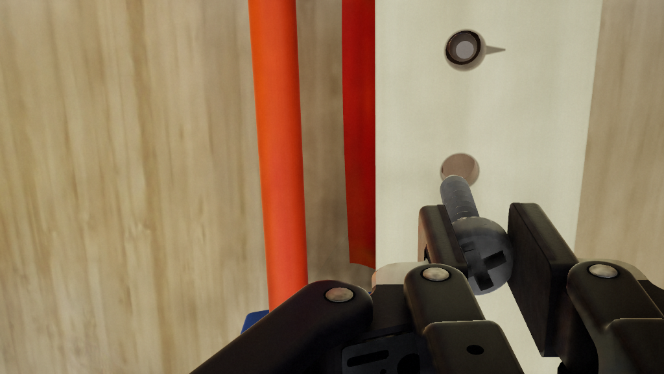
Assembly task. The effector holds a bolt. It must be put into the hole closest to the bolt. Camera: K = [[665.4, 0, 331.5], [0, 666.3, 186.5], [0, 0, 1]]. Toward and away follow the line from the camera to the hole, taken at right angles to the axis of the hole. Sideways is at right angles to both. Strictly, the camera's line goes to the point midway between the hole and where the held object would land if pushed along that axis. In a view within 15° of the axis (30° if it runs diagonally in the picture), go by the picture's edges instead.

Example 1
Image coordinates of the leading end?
[452, 182]

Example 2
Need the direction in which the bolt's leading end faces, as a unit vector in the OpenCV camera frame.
[0.04, -0.42, 0.91]

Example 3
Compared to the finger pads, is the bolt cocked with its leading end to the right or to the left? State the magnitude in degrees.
1° right

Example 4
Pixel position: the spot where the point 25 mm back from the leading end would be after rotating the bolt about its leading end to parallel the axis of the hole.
[462, 214]

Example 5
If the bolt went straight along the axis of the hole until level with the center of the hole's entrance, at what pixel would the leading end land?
[448, 169]

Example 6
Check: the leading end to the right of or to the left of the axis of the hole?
left

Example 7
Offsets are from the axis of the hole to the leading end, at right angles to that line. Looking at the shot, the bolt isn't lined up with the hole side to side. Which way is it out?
Left

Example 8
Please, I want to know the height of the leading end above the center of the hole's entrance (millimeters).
13.1

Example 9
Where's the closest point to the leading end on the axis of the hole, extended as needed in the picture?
[464, 185]

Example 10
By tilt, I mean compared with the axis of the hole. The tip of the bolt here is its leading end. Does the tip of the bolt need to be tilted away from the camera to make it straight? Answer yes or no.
yes

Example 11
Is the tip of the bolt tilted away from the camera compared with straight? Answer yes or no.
no

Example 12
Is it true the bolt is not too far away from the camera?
Yes

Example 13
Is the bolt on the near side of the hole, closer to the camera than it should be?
Yes

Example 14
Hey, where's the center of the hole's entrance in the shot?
[459, 171]

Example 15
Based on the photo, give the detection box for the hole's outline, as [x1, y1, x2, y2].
[441, 154, 478, 188]
